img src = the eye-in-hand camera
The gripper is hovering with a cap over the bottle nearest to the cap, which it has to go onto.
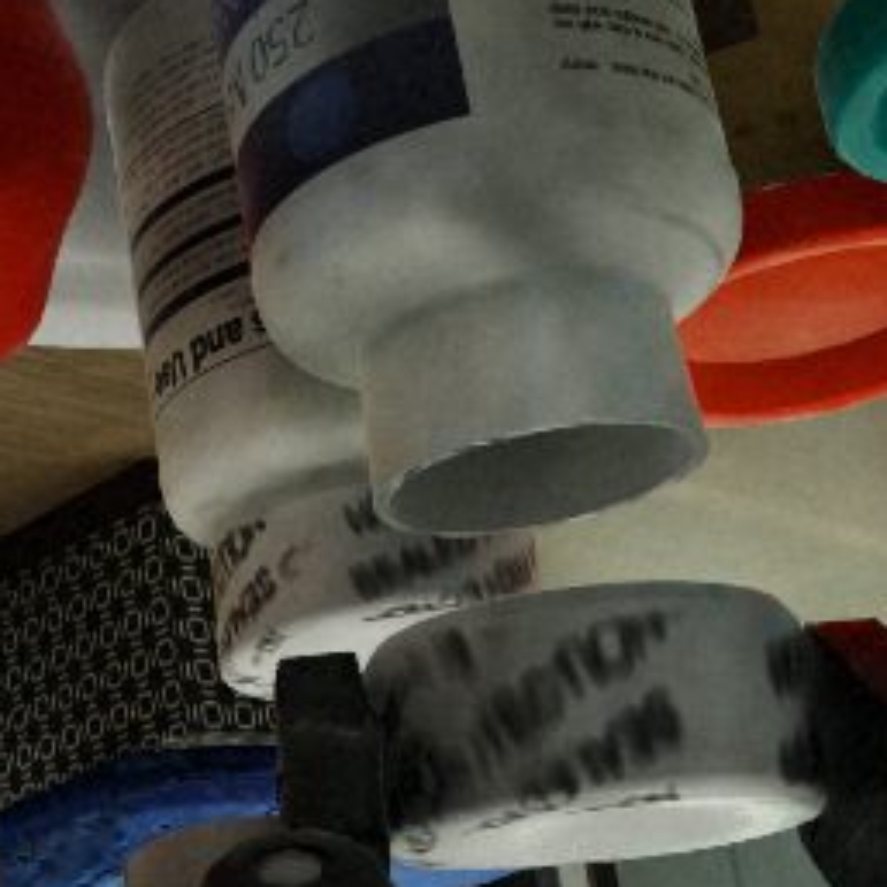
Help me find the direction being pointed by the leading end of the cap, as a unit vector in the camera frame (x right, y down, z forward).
[-0.08, -0.95, 0.31]
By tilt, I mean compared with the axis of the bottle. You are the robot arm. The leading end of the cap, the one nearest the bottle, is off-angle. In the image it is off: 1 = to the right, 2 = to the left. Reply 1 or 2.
1
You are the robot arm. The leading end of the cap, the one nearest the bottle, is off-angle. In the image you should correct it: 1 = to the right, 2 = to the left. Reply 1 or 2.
2
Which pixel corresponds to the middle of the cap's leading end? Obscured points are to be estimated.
(577, 636)
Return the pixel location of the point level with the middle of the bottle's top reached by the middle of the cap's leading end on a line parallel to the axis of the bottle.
(546, 480)
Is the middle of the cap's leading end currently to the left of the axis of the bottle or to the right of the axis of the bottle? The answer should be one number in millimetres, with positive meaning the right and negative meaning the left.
1
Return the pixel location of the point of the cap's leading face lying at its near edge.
(567, 582)
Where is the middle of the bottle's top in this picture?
(540, 482)
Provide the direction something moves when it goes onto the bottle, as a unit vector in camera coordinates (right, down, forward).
[-0.15, -0.94, 0.31]
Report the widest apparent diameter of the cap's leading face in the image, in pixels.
433 px
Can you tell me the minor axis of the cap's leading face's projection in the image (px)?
97 px
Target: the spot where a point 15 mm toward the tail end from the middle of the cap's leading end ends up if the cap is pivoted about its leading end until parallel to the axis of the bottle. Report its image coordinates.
(610, 804)
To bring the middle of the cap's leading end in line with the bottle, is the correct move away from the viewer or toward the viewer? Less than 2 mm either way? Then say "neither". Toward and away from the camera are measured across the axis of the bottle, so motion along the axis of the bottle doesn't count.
neither
